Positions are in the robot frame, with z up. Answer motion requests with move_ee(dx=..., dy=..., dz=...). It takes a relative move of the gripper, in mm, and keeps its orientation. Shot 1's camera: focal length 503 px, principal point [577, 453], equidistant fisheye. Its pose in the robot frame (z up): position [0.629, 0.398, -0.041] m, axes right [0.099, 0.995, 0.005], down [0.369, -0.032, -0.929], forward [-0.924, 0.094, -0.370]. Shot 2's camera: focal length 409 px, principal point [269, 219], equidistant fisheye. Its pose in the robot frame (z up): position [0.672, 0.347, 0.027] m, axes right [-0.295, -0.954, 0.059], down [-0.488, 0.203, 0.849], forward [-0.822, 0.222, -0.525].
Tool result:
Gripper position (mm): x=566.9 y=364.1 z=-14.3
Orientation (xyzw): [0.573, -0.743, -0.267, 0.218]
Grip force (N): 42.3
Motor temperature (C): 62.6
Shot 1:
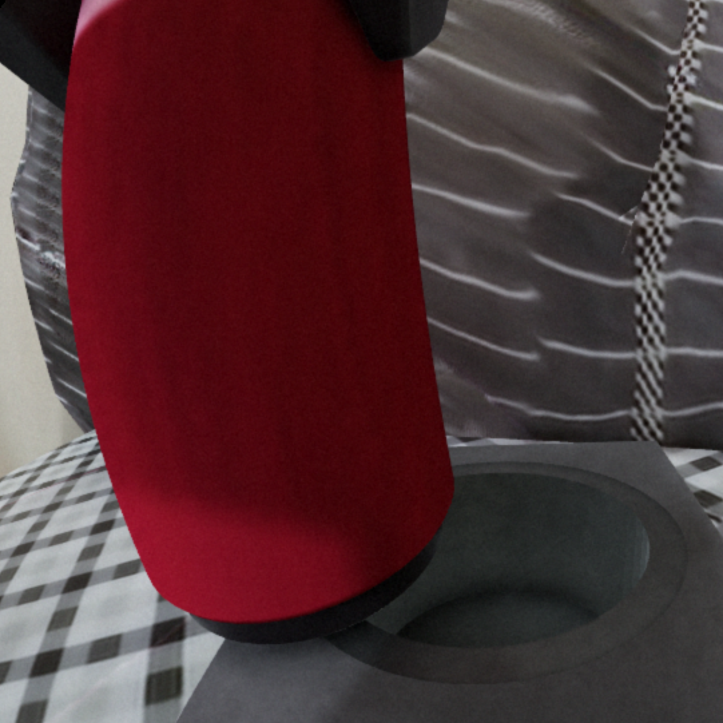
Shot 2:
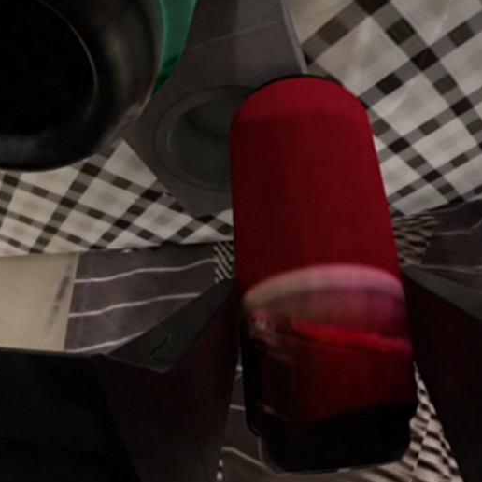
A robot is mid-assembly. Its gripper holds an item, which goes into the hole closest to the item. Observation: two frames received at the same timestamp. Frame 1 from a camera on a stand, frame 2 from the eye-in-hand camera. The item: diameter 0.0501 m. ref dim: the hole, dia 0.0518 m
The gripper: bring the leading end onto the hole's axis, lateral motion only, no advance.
move_ee(dx=-6.7, dy=28.7, dz=0.0)
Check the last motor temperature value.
62.6 C
